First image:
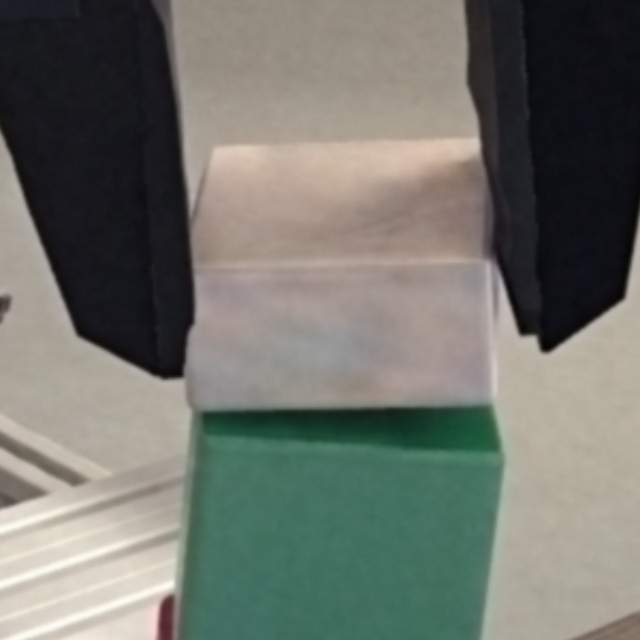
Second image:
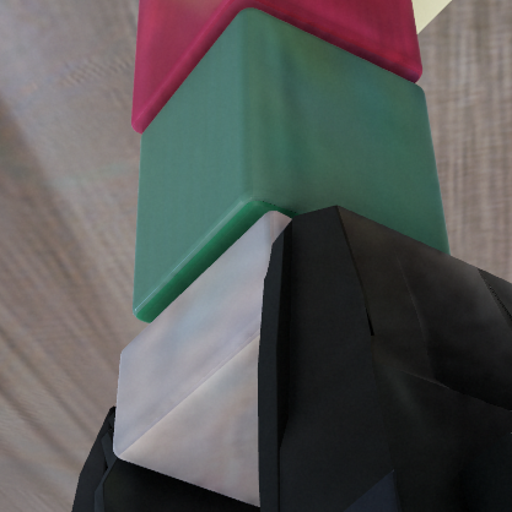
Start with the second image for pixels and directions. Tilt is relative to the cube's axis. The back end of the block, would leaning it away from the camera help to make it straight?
Yes
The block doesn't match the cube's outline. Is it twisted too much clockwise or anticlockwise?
clockwise
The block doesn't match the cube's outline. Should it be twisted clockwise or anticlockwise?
anticlockwise
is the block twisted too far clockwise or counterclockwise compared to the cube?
clockwise
